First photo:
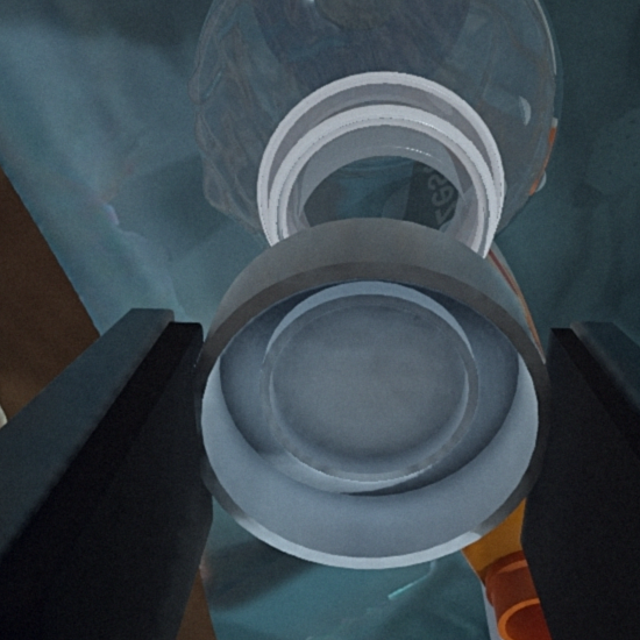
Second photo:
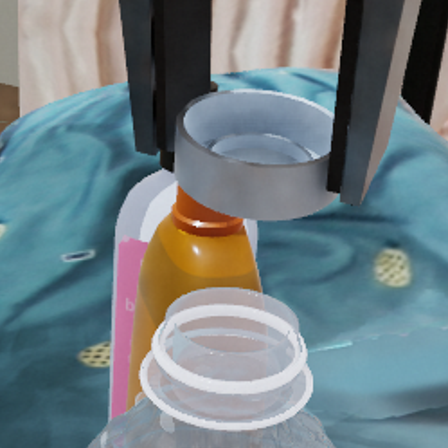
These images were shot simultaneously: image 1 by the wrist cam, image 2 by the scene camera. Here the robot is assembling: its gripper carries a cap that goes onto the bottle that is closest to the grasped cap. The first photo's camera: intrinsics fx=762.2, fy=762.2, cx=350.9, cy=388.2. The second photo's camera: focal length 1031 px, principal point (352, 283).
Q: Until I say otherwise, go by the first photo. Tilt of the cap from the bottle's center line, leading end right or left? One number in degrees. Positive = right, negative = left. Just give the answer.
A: 0.6

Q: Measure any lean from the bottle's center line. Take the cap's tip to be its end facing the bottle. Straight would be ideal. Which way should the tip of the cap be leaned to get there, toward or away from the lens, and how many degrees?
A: Toward the lens, 5.8°

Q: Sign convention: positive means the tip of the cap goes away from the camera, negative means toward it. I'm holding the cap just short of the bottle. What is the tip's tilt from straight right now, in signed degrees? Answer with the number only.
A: 5.8

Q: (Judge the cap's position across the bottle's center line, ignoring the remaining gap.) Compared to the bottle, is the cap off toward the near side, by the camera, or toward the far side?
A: Toward the near side, 3 mm.

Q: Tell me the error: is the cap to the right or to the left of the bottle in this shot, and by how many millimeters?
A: To the left, 3 millimeters

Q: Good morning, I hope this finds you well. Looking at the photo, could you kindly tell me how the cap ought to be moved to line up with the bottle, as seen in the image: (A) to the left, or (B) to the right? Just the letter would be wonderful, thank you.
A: B

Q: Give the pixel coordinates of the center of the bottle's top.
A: (384, 241)

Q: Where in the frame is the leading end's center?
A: (368, 370)

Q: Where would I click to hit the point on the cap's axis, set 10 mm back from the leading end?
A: (369, 421)

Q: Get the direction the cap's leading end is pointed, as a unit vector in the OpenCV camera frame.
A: [0.01, -0.51, 0.86]

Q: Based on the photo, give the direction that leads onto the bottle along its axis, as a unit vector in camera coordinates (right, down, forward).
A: [0.00, -0.60, 0.80]

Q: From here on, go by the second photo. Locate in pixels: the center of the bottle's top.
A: (232, 320)

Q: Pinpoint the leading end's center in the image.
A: (257, 179)

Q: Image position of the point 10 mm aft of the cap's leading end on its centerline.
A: (262, 135)

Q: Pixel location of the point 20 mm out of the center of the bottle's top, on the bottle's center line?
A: (240, 241)

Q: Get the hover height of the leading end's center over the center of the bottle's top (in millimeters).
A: 36 mm

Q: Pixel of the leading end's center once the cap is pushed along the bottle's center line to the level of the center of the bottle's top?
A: (242, 329)

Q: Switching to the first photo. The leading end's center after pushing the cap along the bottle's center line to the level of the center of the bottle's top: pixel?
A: (362, 225)

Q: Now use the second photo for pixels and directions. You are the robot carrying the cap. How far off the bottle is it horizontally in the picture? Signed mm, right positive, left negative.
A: +2 mm

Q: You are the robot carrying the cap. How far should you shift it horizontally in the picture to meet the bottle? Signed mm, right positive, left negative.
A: -2 mm
